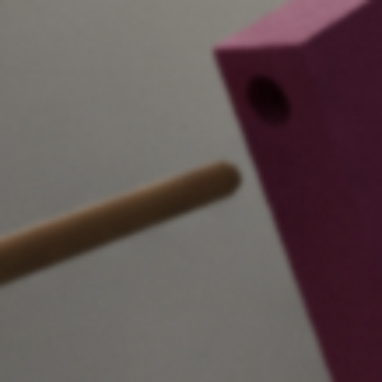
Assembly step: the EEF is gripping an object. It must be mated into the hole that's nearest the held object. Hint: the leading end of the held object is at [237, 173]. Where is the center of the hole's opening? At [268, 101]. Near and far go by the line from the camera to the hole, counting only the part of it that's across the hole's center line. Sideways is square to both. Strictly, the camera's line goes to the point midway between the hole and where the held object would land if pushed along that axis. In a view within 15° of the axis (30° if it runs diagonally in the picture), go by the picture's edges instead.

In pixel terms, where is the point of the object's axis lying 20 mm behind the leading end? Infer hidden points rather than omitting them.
[65, 237]
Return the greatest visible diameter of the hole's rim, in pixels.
57 px
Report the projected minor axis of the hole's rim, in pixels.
36 px
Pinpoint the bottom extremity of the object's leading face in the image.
[244, 190]
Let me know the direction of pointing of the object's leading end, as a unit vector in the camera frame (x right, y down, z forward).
[0.84, -0.24, 0.49]
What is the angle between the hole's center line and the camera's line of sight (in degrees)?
51 deg
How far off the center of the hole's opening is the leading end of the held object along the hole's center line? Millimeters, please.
6.7 mm
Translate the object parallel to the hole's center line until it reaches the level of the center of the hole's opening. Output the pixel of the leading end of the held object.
[279, 144]
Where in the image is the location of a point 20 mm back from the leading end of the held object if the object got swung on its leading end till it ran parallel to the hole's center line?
[95, 272]
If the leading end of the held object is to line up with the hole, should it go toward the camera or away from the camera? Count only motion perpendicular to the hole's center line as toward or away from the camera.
toward
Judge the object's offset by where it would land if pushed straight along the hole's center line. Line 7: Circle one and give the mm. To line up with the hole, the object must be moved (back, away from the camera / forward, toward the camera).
Forward, toward the camera, 2.5 mm
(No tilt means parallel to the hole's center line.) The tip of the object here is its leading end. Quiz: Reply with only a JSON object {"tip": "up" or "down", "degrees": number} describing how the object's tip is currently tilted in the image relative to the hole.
{"tip": "down", "degrees": 12}
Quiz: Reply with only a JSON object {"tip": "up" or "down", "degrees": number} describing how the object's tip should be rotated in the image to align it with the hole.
{"tip": "up", "degrees": 12}
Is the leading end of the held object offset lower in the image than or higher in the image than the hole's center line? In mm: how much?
lower, 4.3 mm
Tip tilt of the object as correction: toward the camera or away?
As correction, the tip should be tilted 6° away from the camera.
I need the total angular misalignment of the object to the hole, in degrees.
14 deg
